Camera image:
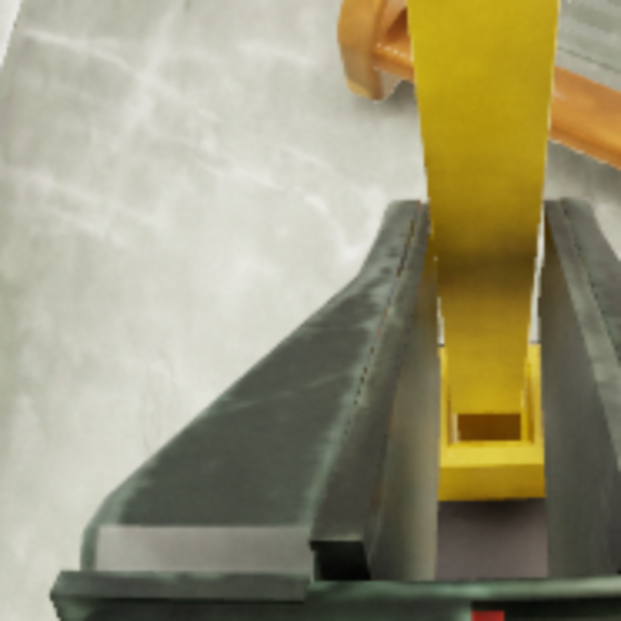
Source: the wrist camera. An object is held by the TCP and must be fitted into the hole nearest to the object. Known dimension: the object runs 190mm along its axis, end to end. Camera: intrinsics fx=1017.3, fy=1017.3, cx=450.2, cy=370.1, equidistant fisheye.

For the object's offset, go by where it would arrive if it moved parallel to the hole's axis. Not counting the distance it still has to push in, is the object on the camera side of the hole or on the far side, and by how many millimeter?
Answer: On the far side, 3.0 mm.
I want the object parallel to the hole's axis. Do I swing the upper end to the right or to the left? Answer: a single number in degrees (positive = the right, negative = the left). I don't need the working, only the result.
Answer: 0
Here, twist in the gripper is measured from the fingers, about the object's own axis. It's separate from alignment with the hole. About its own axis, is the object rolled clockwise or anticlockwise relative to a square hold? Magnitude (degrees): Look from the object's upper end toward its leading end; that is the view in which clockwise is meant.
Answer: 1° anticlockwise
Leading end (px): (485, 384)
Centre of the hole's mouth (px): (489, 404)
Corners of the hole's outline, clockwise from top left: (447, 367), (528, 365), (532, 442), (449, 445)
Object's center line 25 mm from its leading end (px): (485, 338)
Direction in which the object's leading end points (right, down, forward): [0.03, 0.35, 0.94]
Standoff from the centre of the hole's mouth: 4.3 mm
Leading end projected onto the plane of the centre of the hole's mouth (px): (486, 391)
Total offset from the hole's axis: 3.0 mm
